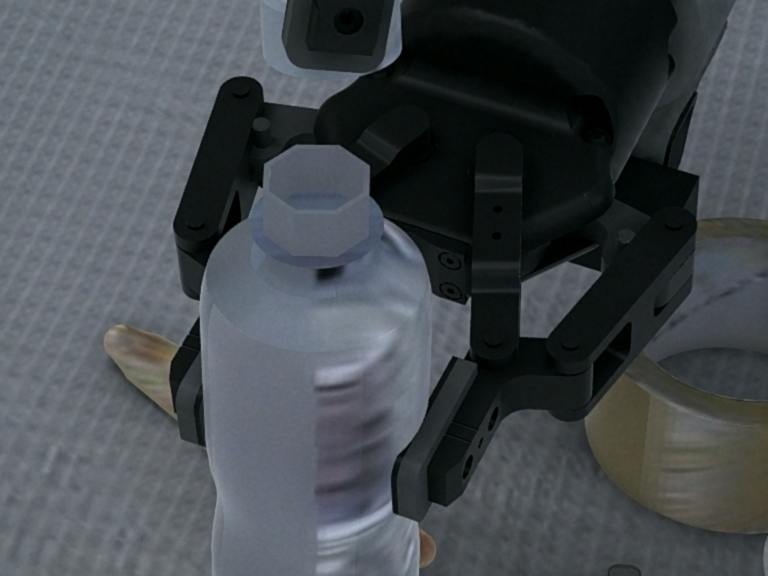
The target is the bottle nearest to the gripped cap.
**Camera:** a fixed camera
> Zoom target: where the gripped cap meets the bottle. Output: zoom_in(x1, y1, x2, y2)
zoom_in(160, 0, 530, 370)
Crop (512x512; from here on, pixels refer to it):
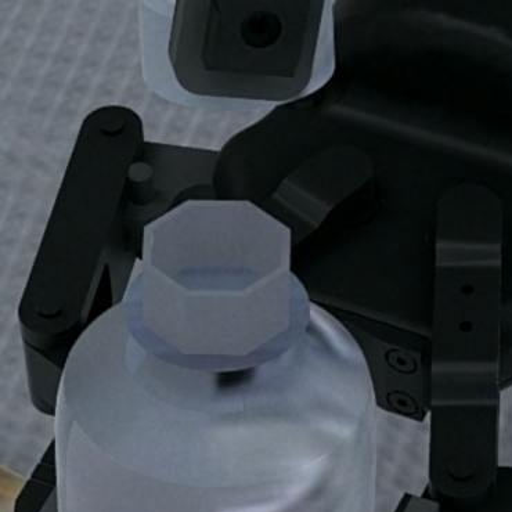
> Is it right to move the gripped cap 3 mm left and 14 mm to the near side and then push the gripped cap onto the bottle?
Not yet. Tilt the gripped cap's upper end 3 degrees right and 13 degrees to the near side, pivoting on its lower end. Then make that move, and guide it straight on.
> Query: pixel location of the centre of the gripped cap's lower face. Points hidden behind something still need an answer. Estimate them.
(238, 68)
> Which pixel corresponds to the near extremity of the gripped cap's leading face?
(237, 110)
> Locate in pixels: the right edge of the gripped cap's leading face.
(334, 64)
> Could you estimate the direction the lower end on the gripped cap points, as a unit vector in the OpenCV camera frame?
[0.04, 0.86, 0.50]
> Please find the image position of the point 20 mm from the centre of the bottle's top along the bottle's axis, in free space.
(217, 152)
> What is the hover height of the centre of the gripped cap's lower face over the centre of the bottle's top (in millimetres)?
26 mm
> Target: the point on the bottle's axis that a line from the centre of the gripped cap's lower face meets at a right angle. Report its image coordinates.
(217, 121)
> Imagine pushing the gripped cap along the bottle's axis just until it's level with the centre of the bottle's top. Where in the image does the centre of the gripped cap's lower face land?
(237, 193)
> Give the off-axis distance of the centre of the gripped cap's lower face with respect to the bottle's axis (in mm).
14 mm
